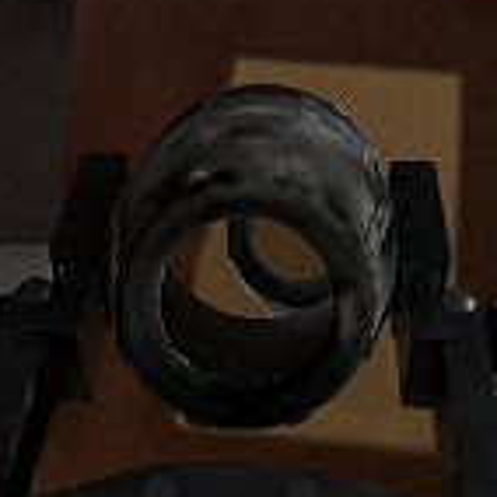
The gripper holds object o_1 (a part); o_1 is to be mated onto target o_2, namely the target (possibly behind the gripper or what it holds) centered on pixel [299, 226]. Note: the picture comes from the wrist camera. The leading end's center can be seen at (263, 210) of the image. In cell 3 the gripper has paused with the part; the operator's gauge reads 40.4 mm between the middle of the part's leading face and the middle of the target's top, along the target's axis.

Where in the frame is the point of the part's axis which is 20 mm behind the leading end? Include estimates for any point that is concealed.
(256, 244)

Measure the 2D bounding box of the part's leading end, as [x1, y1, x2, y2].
[135, 83, 390, 336]

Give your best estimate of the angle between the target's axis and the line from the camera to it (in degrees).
10°

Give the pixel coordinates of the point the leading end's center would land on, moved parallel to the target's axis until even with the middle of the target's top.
(299, 223)

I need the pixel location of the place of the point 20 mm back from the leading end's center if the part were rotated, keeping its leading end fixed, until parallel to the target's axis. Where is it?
(237, 201)

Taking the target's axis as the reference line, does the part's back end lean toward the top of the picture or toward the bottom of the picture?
Down

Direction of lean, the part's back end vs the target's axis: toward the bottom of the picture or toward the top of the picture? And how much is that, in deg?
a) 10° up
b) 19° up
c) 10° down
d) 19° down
d

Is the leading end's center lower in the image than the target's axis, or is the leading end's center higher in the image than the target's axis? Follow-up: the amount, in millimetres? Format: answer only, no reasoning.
Higher, 1 mm

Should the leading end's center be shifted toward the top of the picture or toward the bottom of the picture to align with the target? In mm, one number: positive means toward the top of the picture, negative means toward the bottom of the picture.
-1

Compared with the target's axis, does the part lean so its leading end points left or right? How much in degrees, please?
Left, 9°

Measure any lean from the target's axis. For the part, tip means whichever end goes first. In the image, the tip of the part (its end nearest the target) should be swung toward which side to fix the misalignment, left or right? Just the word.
right
